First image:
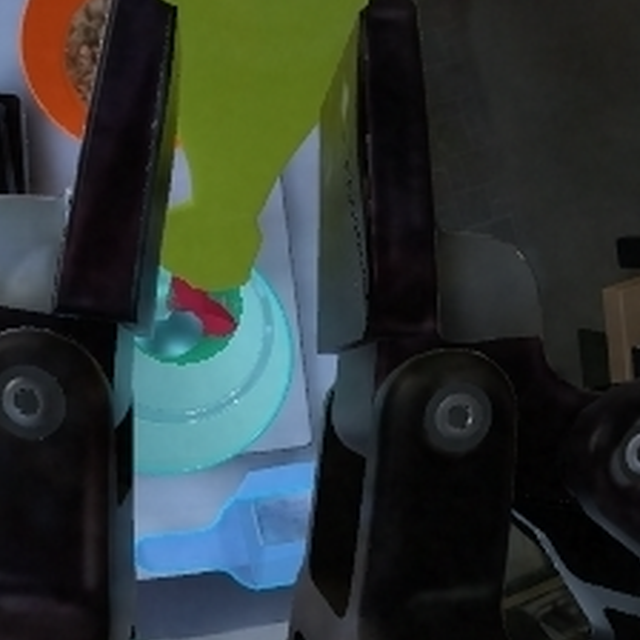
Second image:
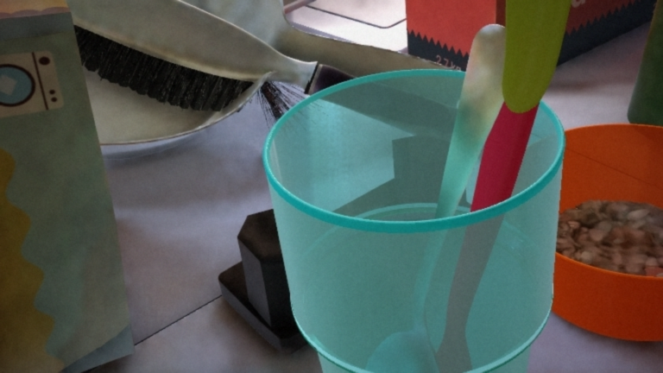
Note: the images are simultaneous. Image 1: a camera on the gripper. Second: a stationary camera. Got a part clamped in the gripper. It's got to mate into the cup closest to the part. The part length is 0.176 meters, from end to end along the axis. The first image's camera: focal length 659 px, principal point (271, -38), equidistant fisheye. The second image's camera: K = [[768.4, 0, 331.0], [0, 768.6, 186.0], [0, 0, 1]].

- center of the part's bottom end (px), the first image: (213, 290)
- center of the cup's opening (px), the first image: (158, 355)
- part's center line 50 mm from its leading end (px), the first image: (223, 249)
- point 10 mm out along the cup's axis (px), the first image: (155, 361)
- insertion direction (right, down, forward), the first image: [-0.09, 0.39, 0.92]
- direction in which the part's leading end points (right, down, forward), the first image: [-0.13, 0.64, 0.76]
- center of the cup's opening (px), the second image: (410, 135)
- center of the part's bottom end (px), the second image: (512, 111)
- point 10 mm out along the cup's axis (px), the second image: (408, 104)
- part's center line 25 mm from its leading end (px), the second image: (539, 24)
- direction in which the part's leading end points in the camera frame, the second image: [-0.18, 0.88, 0.45]
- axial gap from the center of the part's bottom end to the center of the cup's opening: 6.0 mm
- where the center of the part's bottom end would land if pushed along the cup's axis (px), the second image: (512, 130)
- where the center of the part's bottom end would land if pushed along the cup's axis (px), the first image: (213, 288)

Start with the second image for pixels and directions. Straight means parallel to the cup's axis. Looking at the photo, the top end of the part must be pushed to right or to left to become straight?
left

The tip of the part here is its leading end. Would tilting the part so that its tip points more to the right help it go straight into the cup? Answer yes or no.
yes

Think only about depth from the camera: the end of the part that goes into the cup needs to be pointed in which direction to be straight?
Away from the camera

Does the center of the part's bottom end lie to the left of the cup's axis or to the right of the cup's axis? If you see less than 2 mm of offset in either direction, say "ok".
right

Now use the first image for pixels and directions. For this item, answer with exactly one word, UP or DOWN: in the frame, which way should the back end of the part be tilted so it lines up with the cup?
DOWN

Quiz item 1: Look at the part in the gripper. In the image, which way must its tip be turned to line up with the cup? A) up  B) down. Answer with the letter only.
A
